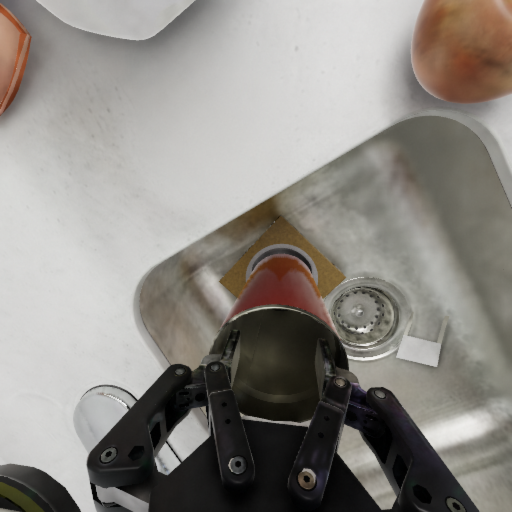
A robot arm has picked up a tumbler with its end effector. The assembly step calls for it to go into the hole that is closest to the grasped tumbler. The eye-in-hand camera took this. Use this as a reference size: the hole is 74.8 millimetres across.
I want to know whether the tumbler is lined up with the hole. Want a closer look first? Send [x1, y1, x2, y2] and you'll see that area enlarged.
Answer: [140, 210, 340, 410]
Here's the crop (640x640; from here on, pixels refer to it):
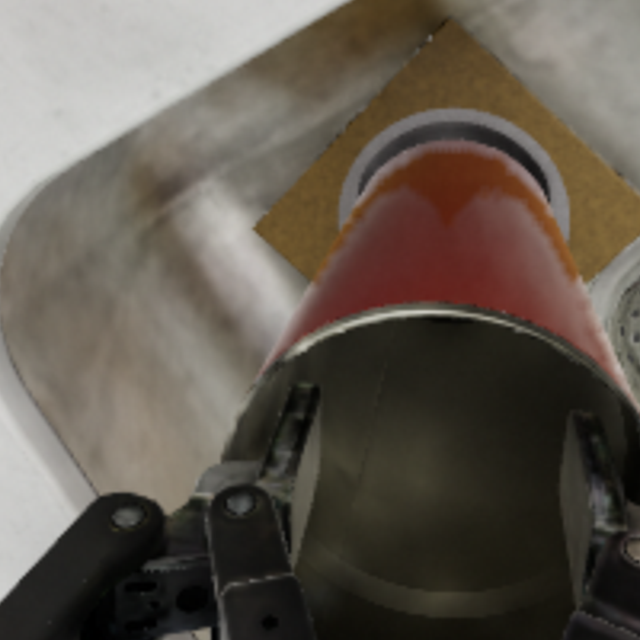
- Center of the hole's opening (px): (452, 222)
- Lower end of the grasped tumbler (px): (452, 233)
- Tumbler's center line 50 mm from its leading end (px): (449, 298)
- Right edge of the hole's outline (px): (556, 224)
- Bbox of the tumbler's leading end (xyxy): [355, 139, 551, 321]
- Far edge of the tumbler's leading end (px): (450, 321)
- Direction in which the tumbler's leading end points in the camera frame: [0.11, -0.29, 0.95]

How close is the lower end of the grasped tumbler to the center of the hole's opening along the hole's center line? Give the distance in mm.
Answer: Hard to tell from this far: roughly 0 to 17 mm. A closer look would help.
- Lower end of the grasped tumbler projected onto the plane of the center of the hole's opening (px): (452, 222)
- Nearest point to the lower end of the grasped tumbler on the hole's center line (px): (452, 232)

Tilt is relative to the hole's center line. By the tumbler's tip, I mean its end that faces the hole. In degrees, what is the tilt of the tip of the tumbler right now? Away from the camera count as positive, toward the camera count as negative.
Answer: -5°

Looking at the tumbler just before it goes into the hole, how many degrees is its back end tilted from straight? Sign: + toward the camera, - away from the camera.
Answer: -5°

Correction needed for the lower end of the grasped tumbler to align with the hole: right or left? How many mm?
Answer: 0 mm
